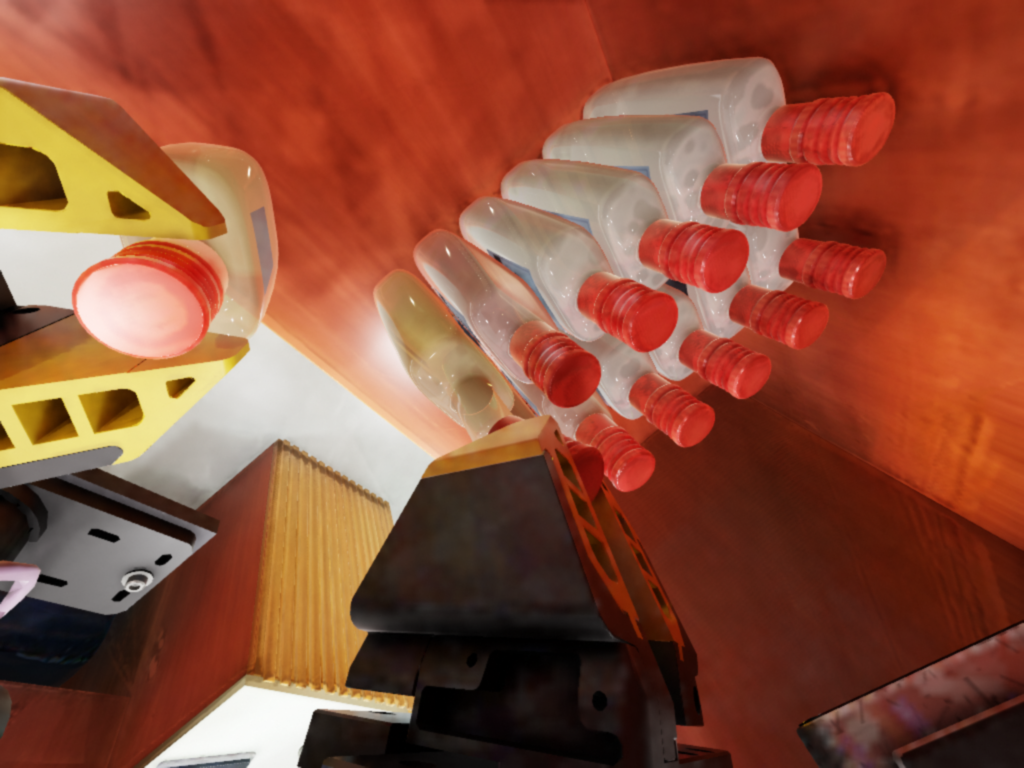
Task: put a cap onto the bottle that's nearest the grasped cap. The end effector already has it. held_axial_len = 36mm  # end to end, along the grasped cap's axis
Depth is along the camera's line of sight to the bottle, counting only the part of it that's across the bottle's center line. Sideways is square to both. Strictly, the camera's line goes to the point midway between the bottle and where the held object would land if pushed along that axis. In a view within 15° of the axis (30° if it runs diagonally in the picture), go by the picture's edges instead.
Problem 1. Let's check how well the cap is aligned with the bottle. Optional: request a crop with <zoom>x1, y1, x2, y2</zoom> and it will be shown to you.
<zoom>430, 360, 630, 560</zoom>
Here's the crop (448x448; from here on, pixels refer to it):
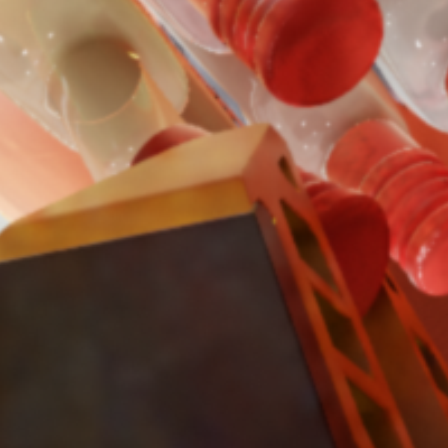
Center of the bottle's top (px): [152, 171]
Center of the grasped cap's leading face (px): [168, 183]
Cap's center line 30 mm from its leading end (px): [307, 256]
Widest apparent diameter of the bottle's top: 111 px
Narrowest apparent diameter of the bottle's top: 83 px
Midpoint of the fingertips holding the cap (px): [270, 173]
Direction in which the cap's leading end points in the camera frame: [-0.66, -0.24, 0.71]
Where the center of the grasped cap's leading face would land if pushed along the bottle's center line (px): [159, 170]
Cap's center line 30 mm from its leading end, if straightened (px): [251, 308]
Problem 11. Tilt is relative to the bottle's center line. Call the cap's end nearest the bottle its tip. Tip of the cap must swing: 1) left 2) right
2
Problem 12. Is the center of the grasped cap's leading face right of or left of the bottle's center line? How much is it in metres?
Right, 0.001 m
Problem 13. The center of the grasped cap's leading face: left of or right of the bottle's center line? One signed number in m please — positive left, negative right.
-0.001
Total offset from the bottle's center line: 0.001 m
